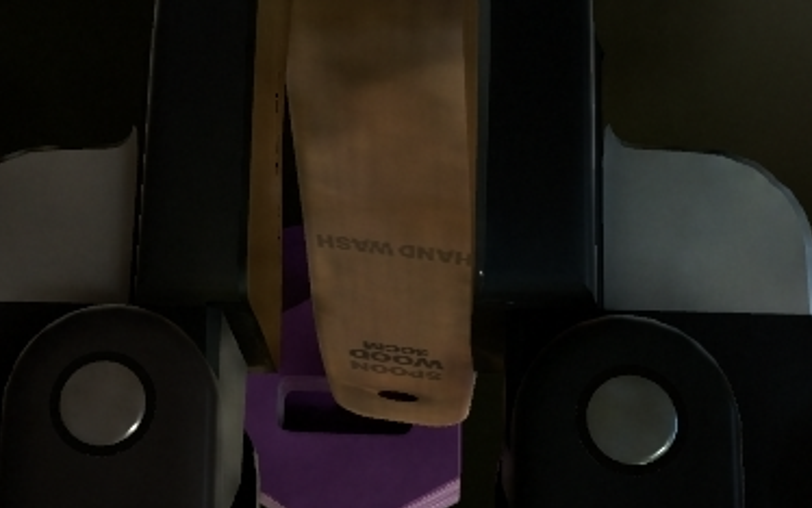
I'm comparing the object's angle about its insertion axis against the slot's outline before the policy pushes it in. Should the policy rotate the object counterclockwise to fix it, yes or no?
Yes.
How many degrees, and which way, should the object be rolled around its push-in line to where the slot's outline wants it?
6° counterclockwise.
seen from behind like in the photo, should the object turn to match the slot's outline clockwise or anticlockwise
anticlockwise
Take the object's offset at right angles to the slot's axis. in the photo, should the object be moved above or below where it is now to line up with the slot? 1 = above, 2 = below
1
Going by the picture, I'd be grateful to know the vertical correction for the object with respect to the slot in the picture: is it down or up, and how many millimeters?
Up, 2.4 mm
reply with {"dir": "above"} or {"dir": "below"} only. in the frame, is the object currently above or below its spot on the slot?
{"dir": "below"}
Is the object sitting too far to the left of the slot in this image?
No
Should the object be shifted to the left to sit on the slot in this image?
Yes
